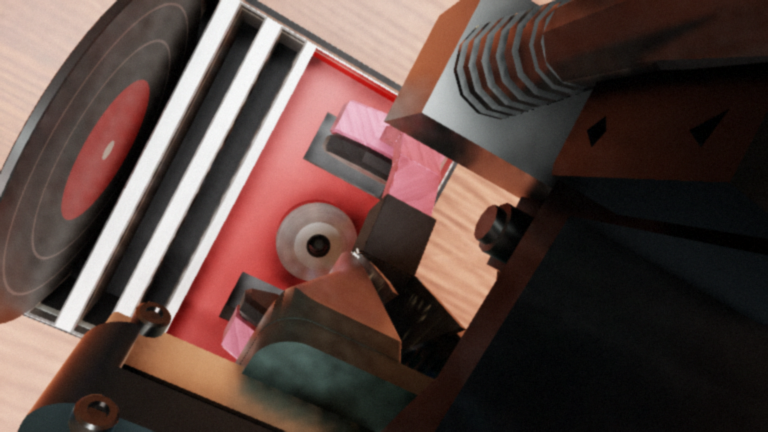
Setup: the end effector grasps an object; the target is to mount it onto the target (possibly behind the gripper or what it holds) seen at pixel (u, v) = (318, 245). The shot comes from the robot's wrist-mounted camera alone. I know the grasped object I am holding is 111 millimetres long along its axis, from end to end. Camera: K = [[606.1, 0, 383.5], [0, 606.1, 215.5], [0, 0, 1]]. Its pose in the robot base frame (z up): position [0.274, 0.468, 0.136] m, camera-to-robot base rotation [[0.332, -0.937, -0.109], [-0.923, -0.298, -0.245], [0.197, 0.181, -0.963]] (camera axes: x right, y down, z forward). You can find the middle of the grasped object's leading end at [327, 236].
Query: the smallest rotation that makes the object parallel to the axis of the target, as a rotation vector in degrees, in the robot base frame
[1, -4, 0]

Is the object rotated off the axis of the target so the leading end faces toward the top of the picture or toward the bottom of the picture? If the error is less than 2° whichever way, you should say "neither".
Down

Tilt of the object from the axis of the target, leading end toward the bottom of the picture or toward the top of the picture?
Down

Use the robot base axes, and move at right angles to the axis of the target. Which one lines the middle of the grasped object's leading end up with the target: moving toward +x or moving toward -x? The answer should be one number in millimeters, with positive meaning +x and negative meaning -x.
-6.6

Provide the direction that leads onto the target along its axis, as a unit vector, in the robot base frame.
[0.00, 0.00, -1.00]

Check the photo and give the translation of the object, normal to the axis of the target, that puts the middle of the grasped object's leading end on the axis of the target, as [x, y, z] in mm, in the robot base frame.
[-6.6, 1.1, 0.0]

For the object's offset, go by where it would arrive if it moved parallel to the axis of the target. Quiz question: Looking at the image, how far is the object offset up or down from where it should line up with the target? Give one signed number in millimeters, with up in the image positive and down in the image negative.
+5.8 mm

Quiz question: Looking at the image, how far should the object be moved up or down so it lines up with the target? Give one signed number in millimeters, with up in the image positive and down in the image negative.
-5.8 mm

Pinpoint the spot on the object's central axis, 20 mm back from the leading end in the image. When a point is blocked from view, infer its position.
[332, 243]

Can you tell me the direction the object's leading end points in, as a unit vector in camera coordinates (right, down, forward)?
[-0.20, -0.10, 0.97]

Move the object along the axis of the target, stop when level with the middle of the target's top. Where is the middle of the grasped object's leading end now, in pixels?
[325, 233]

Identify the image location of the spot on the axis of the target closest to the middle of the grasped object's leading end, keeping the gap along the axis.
[320, 250]

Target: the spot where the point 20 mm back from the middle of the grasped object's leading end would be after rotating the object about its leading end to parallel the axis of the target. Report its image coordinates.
[332, 247]
